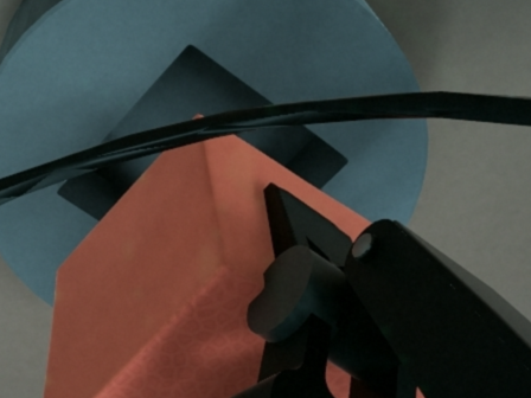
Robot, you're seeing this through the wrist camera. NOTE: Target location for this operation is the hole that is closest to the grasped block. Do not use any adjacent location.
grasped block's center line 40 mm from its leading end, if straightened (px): (233,355)
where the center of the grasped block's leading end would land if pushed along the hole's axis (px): (205,188)

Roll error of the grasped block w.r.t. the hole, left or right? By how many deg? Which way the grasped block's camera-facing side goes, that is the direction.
left, 2 degrees

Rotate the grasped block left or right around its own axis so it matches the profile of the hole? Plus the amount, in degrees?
right, 2 degrees

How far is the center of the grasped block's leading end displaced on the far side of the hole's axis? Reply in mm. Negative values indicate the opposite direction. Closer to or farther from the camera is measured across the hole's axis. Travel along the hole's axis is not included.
4.1

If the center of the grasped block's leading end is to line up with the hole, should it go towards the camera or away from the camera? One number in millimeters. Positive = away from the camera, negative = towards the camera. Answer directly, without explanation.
-4.1
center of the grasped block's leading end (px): (215,247)
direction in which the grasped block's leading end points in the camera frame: [-0.06, -0.49, 0.87]
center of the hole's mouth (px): (202,176)
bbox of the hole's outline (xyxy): [55, 39, 350, 293]
